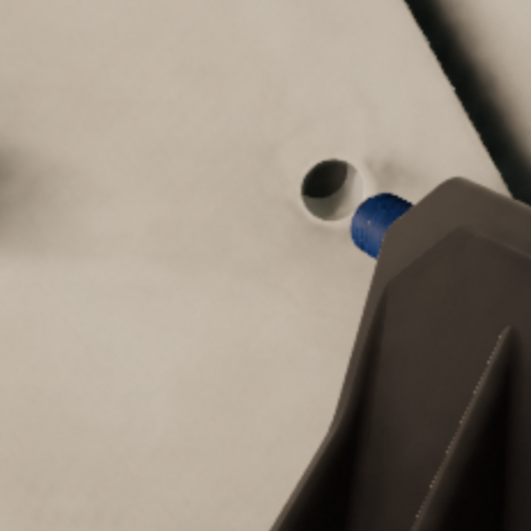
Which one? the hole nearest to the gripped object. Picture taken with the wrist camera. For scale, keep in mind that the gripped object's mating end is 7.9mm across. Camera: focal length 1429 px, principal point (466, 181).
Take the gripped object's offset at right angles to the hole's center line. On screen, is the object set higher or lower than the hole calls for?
higher
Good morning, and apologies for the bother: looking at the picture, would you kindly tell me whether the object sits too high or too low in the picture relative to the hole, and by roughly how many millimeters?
Too high, by 3.6 mm
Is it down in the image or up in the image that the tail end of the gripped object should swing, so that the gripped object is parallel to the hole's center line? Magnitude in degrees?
Hard to tell from this view: probably between 26.0 degrees up and 9.0 degrees down. I'd look again from closer, or from another side.
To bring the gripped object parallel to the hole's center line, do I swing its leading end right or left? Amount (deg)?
Hard to tell from this view: probably between 17.0 degrees left and 17.0 degrees right. A closer look or another angle would help.
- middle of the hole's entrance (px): (333, 190)
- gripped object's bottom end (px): (380, 223)
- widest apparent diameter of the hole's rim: 62 px
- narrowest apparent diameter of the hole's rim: 59 px
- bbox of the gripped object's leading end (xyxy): [350, 191, 409, 255]
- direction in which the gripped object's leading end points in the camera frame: [-0.45, -0.20, 0.87]
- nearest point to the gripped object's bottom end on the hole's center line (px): (377, 252)
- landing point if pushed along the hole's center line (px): (335, 165)
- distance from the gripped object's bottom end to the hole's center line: 3.6 mm
